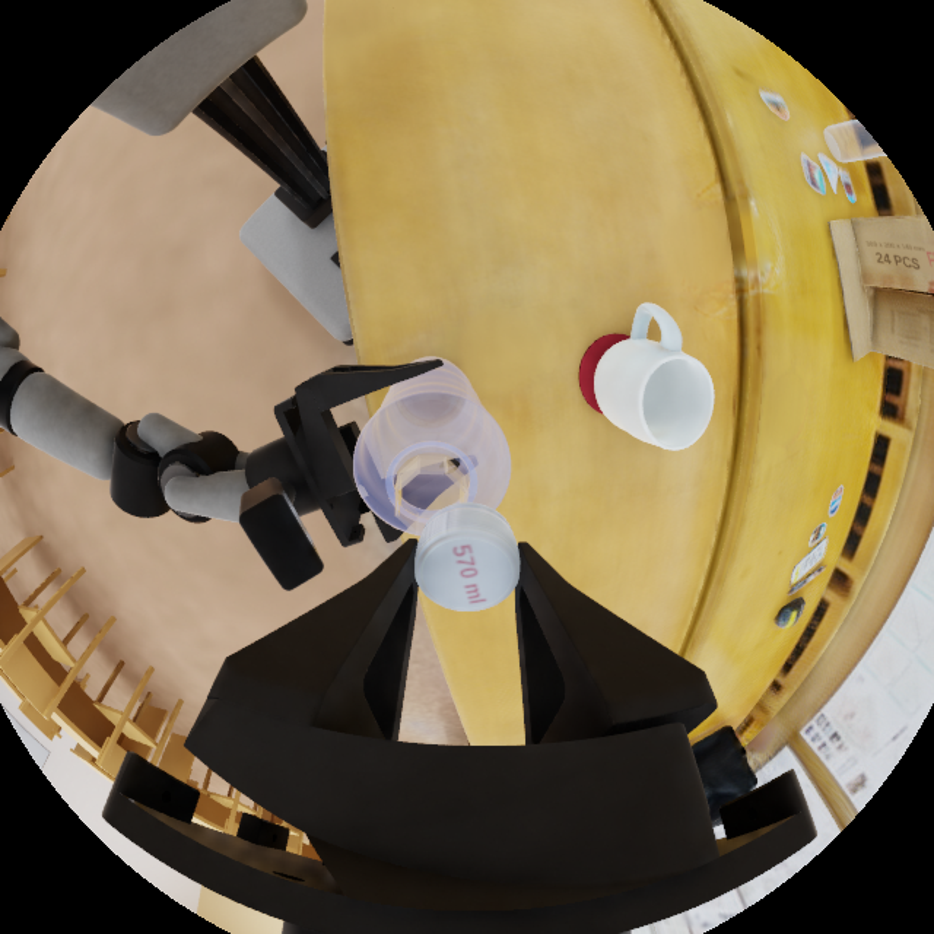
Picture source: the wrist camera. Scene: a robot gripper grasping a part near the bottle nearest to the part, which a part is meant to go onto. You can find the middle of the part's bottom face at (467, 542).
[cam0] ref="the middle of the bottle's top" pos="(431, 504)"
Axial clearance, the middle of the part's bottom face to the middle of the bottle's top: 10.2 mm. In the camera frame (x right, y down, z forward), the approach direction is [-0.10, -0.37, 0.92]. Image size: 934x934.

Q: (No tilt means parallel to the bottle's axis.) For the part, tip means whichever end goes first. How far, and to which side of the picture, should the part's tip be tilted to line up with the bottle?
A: 5.9° to the left
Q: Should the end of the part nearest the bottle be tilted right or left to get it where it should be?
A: left
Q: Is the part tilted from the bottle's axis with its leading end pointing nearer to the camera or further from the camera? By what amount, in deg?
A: 0.4° further
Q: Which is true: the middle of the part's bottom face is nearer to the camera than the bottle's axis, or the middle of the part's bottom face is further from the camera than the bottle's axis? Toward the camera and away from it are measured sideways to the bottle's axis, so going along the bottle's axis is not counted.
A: Further
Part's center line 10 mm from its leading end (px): (467, 559)
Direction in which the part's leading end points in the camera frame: [0.01, -0.37, 0.93]
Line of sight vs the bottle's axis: 27.6°
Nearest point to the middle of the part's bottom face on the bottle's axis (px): (431, 518)
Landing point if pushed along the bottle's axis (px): (464, 527)
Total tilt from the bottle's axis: 5.9°
